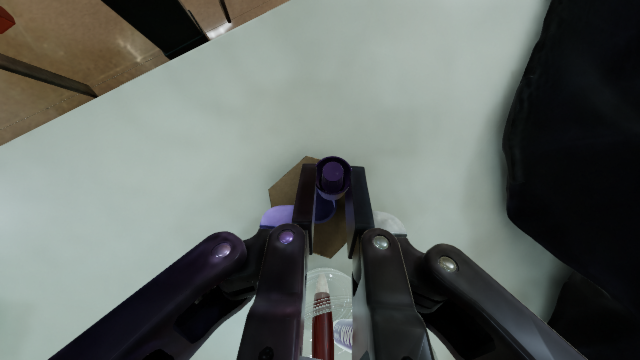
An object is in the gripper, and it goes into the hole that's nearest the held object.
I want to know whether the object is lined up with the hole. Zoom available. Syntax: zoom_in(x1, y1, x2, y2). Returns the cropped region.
zoom_in(270, 150, 370, 250)
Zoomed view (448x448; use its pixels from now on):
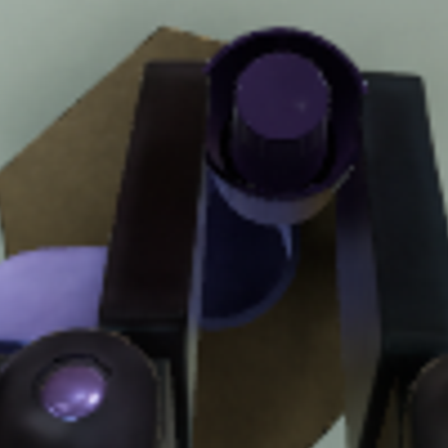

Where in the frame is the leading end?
(276, 164)

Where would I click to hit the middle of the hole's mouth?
(213, 240)

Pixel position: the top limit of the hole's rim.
(213, 166)

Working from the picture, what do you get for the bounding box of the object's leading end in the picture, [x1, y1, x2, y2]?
[213, 104, 340, 226]

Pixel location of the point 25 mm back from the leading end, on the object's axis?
(280, 105)

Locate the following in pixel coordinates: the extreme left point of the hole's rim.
(136, 241)

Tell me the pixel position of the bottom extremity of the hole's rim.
(212, 318)

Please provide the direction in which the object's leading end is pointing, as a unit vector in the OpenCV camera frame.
[0.04, 0.27, 0.96]

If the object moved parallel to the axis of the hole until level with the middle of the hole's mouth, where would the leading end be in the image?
(276, 167)

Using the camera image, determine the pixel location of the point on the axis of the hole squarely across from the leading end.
(212, 239)

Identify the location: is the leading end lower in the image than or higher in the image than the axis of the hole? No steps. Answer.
higher

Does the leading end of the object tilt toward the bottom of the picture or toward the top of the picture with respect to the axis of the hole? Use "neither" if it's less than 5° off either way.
neither

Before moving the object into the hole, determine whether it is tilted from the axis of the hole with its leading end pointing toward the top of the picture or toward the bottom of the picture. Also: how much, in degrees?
down, 1°

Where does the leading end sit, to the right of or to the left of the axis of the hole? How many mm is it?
right, 8 mm

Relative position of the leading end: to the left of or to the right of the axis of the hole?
right

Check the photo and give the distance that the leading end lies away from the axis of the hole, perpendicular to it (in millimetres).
12 mm
